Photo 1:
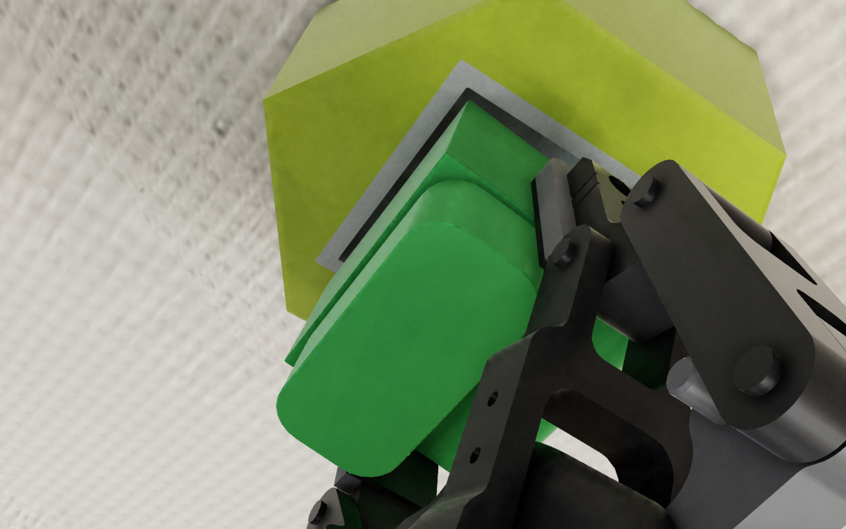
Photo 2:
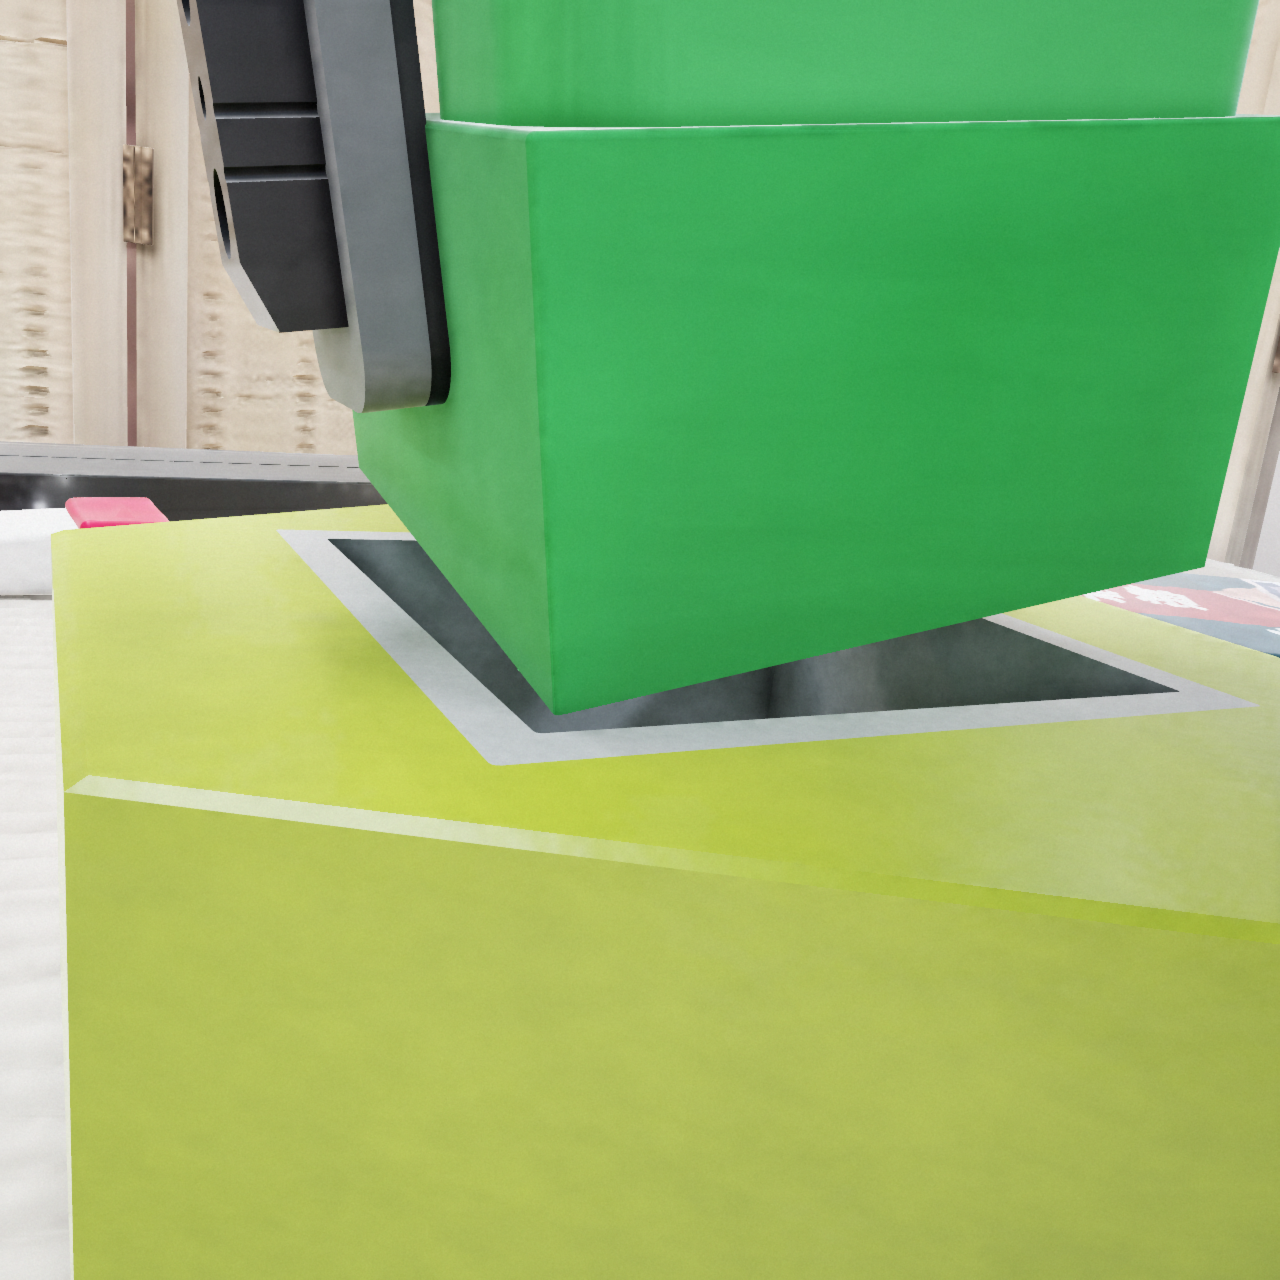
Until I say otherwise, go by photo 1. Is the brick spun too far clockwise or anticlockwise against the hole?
clockwise

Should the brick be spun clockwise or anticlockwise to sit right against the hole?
anticlockwise

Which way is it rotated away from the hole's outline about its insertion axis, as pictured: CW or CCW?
CW

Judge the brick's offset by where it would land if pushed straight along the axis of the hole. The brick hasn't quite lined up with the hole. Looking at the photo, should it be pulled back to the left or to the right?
It should be pulled back to the right.

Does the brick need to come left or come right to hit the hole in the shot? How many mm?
Right, 1 mm

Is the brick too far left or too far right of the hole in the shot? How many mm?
Left, 1 mm

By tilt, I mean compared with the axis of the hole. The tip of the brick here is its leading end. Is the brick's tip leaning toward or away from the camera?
It's leaning away from the camera.

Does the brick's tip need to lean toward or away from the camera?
It needs to lean toward the camera.

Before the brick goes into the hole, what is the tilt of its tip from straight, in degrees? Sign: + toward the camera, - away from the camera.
-13°
